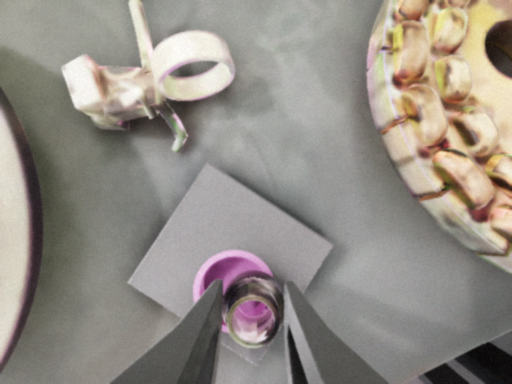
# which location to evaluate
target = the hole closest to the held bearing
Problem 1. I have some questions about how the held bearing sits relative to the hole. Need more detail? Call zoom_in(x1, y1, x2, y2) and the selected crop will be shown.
zoom_in(140, 194, 330, 384)
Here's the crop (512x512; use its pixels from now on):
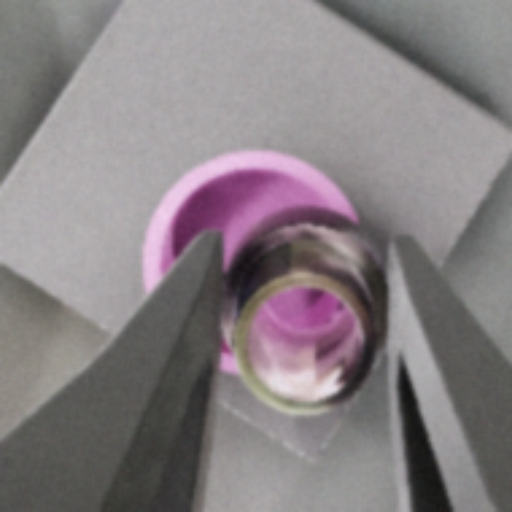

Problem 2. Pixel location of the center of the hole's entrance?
[254, 262]

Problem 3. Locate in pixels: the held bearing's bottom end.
[305, 284]

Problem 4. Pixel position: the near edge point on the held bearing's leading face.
[309, 203]

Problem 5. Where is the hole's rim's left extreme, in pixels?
[160, 258]

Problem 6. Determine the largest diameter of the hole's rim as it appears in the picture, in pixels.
190 px

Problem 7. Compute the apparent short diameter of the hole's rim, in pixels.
186 px

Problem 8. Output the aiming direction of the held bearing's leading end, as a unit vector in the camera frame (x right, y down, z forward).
[0.00, -0.01, 1.00]

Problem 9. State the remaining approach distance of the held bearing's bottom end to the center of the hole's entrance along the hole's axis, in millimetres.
4 mm

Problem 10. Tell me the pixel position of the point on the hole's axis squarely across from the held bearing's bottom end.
[253, 271]

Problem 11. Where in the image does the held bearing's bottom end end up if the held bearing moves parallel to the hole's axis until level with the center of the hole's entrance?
[305, 275]

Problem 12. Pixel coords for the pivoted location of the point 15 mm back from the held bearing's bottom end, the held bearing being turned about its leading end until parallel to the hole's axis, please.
[307, 326]

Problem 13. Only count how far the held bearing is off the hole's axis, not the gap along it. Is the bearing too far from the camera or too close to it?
Too far from the camera, by 2 mm.

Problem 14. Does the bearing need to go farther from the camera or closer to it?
Closer to the camera, by 2 mm.

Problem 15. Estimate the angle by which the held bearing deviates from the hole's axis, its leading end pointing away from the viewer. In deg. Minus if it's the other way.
-1.4

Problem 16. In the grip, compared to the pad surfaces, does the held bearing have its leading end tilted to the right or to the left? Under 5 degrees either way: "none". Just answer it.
none
